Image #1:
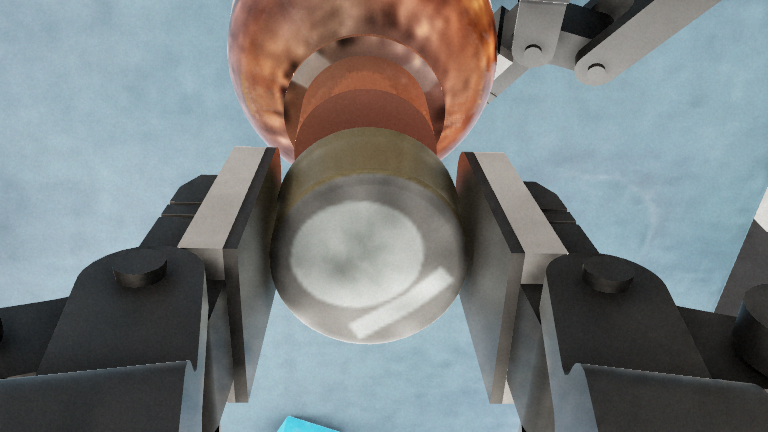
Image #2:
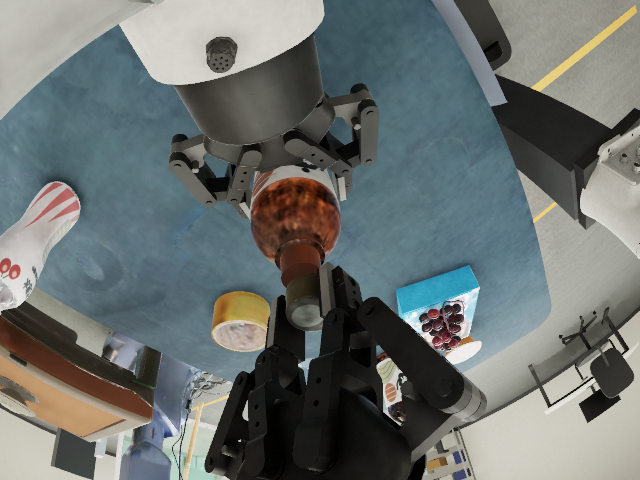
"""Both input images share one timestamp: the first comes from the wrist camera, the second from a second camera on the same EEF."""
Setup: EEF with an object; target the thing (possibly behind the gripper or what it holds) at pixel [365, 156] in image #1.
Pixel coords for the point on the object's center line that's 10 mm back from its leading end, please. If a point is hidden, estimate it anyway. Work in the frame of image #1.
(369, 240)

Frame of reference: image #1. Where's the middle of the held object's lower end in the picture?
(367, 213)

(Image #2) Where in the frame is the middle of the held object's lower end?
(312, 293)

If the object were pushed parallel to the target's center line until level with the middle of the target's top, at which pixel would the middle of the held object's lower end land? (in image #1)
(367, 189)

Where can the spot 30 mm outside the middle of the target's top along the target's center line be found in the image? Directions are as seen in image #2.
(307, 319)

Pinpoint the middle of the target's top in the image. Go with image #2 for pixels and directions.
(302, 278)

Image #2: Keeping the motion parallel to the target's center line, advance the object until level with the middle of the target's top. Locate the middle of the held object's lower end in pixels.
(310, 282)

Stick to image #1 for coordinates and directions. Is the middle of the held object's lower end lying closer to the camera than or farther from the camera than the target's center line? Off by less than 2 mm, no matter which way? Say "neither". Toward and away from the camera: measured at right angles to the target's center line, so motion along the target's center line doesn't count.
Farther

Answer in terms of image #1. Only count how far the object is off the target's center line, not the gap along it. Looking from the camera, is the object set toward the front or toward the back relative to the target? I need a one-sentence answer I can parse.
It is set toward the back.

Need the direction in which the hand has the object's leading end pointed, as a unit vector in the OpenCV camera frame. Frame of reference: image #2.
[-0.04, -0.56, 0.83]

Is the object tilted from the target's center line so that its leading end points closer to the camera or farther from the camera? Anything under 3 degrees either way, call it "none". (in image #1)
Farther

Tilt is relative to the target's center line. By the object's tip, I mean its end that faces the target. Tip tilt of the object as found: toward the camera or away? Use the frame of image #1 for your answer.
As found, the tip is tilted 7° away from the camera.

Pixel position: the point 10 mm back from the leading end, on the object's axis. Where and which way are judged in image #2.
(312, 305)

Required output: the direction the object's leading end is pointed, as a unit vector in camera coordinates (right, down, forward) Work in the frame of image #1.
[-0.04, -0.43, 0.90]

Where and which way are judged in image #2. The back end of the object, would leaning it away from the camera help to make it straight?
Yes

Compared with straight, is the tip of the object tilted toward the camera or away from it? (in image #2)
The tip is tilted 6° away from the camera.
